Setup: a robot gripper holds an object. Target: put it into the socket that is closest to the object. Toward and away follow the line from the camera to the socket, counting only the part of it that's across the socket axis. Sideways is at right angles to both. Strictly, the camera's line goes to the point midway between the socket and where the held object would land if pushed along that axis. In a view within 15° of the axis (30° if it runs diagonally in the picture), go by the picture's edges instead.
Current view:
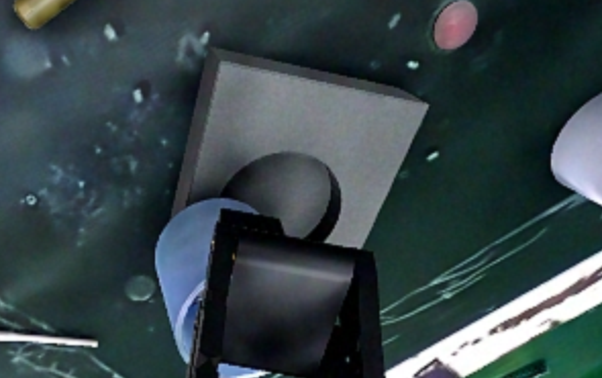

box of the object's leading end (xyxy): [155, 198, 270, 302]
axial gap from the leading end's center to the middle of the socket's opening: 4 mm
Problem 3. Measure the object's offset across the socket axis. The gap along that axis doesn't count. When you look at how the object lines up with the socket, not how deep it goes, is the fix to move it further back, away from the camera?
No
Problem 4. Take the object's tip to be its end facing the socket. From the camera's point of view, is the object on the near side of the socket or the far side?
The far side.
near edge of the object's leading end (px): (189,205)
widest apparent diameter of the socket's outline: 133 px
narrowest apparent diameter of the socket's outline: 109 px
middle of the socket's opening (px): (278,214)
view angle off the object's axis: 33 degrees
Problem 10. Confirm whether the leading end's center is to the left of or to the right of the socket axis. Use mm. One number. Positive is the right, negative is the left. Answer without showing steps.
-35
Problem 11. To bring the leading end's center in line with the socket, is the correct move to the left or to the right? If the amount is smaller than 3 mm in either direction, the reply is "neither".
right
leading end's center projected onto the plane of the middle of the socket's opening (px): (212,248)
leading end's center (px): (213,253)
